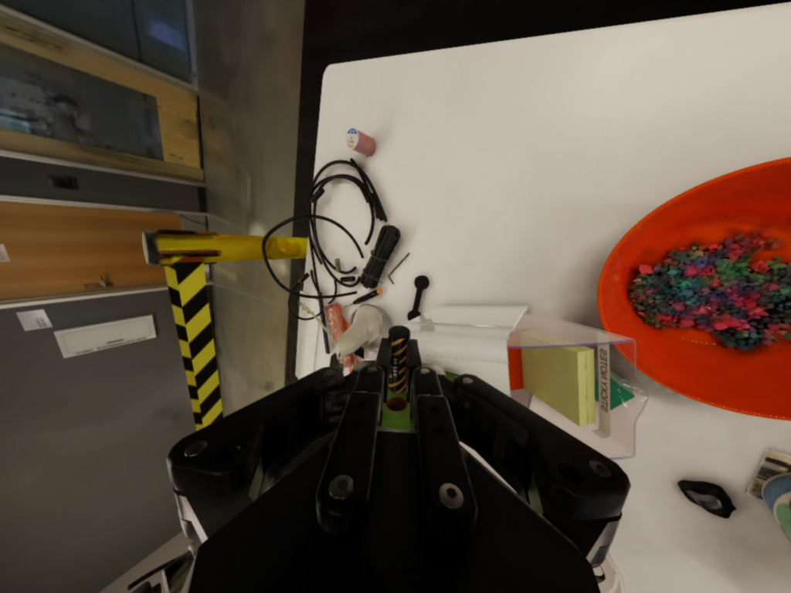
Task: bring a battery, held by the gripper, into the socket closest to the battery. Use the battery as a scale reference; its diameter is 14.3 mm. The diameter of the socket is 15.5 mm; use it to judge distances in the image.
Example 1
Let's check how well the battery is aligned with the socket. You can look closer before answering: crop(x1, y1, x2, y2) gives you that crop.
crop(340, 290, 470, 420)
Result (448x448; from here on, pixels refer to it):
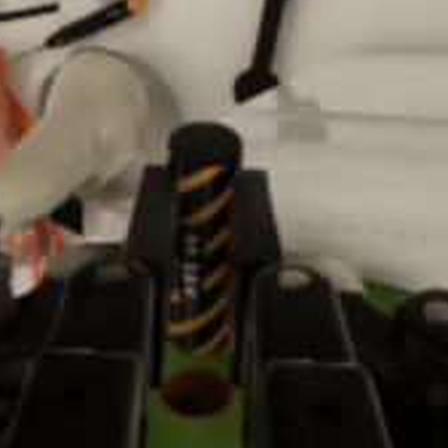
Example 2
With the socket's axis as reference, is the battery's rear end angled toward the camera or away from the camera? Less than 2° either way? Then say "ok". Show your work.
If it were straight, the battery would be seen about 55° from end-on
It's seen about 42° from end-on
Its rear end leans 55 - 42 = 13° toward the camera, so its leading end points away from the camera
So: toward
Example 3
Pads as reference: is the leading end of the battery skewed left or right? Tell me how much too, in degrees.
right, 1°
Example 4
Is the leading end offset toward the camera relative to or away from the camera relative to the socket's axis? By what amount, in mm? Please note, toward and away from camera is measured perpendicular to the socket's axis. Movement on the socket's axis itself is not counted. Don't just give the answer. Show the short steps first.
Leading end at x=198, y=333, socket at x=195, y=392
Gap along the axis ≈ 17.9 mm
Pushed straight in, it lands at x=196, y=405
Its miss has a component of 12.8 px toward the camera
Scale that way ≈ 3.11 px/mm
Offset = 12.8 / 3.11 = 4.1 mm
So: toward, 4.1 mm
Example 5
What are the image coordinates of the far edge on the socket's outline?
x=196, y=369
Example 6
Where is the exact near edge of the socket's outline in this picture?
x=195, y=416
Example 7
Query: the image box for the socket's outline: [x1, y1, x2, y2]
[161, 369, 229, 416]
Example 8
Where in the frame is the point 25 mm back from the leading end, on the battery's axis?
x=201, y=243
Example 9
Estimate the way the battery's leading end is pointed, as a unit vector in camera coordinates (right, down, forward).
[-0.02, 0.90, 0.44]
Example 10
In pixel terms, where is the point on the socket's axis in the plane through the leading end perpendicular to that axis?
x=197, y=322
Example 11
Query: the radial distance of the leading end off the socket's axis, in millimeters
4.1 mm
